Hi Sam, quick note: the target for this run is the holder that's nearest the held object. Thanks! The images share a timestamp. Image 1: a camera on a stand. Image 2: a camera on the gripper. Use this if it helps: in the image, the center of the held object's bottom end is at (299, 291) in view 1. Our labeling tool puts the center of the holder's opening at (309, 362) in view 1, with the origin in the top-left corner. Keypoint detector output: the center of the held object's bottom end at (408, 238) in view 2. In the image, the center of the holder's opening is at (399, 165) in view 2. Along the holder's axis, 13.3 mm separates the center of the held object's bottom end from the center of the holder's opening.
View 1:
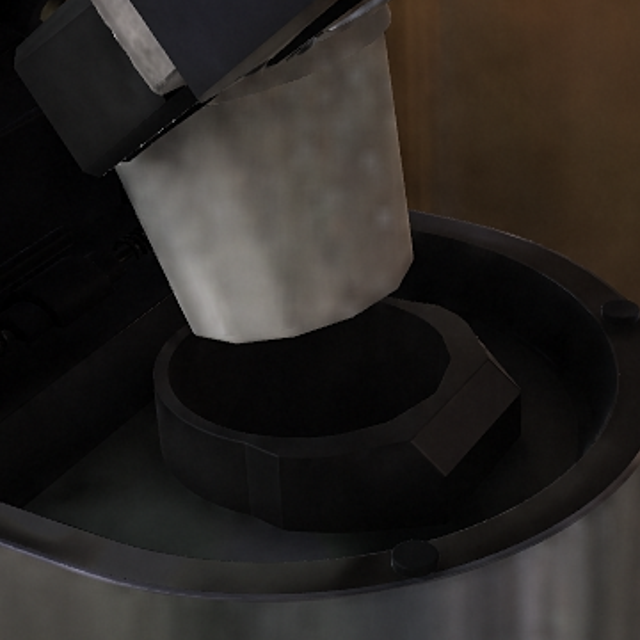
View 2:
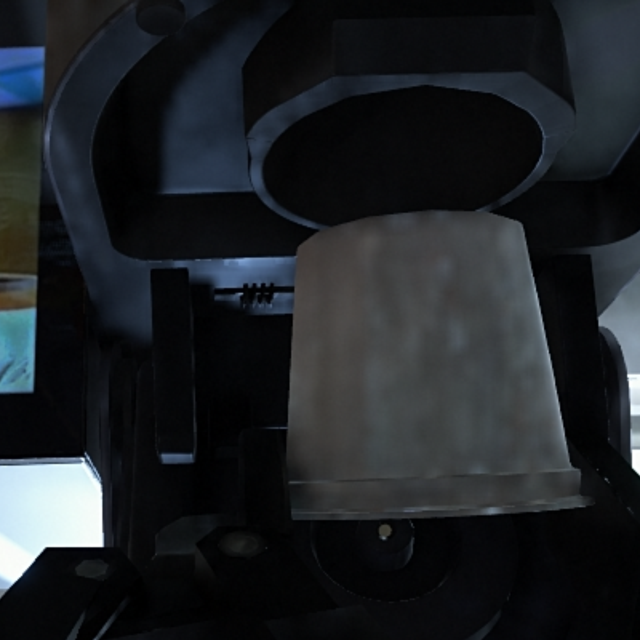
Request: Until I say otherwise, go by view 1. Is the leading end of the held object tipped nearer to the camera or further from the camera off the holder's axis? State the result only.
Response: Nearer
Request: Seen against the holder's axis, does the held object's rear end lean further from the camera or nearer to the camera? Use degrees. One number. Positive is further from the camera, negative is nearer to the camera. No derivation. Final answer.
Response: 7
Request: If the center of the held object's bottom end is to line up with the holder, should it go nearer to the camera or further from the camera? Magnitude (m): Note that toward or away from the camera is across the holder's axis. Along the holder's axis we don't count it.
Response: Nearer, 0.0001 m
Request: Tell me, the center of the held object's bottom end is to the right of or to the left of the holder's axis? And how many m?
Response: Left, 0.0009 m
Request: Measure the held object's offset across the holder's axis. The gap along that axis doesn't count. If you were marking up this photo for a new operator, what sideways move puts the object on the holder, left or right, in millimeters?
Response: Right, 0.9 mm
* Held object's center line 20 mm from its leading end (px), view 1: (265, 175)
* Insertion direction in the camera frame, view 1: [0.03, 0.87, 0.50]
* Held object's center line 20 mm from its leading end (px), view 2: (417, 358)
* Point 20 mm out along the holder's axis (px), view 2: (411, 273)
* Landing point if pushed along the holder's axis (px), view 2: (401, 167)
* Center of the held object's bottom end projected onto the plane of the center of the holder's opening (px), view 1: (303, 362)
